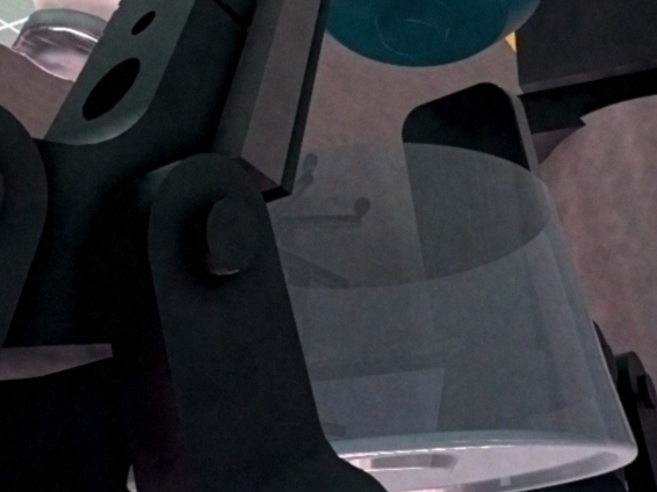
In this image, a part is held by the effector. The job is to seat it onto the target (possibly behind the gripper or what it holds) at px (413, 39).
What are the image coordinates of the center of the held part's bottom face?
(371, 229)
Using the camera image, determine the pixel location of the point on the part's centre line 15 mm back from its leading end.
(373, 362)
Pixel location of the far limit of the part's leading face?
(370, 287)
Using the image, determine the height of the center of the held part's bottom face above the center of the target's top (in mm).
27.9
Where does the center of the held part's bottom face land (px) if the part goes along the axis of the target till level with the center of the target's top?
(385, 48)
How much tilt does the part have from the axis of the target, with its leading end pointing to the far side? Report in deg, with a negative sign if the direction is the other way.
1
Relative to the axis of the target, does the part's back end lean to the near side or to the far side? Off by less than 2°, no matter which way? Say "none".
none
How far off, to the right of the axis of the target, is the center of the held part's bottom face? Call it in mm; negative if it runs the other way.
-4.3
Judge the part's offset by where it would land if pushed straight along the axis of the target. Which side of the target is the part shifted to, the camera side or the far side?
The far side, 2.7 mm.
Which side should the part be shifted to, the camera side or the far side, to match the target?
The camera side, 2.7 mm.
